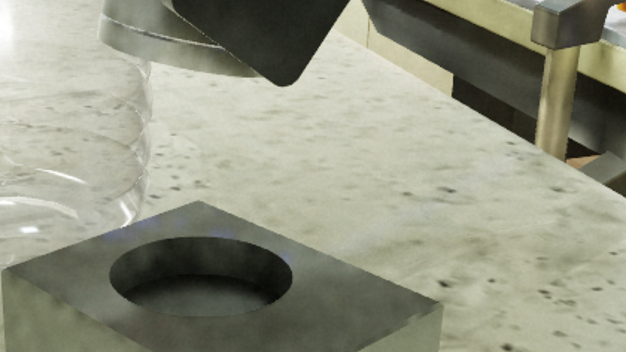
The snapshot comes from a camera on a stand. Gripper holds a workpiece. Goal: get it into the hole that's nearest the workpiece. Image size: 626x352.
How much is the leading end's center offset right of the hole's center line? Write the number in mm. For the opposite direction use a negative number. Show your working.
Leading end at [192, 56], hole at [201, 273]
Gap along the axis ≈ 35.8 mm
Pushed straight in, it lands at [190, 277]
Its miss has a component of 11.0 px left
Scale that way ≈ 6.31 px/mm
Offset = 11.0 / 6.31 = 1.7 mm
=> -1.7
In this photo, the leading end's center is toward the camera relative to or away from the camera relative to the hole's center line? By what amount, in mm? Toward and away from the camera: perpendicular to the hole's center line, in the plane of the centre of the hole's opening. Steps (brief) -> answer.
Leading end at [192, 56], hole at [201, 273]
Gap along the axis ≈ 35.8 mm
Pushed straight in, it lands at [190, 277]
Its miss has a component of 3.3 px toward the camera
Scale that way ≈ 2.81 px/mm
Offset = 3.3 / 2.81 = 1.2 mm
=> 1.2 mm toward
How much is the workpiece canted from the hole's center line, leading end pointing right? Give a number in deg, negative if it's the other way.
-10
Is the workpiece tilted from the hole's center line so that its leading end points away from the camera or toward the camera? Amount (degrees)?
6° toward
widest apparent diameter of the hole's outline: 183 px
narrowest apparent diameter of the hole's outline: 80 px
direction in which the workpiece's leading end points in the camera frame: [-0.20, 0.92, 0.33]
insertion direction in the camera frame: [-0.02, 0.91, 0.42]
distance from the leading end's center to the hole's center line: 2.1 mm
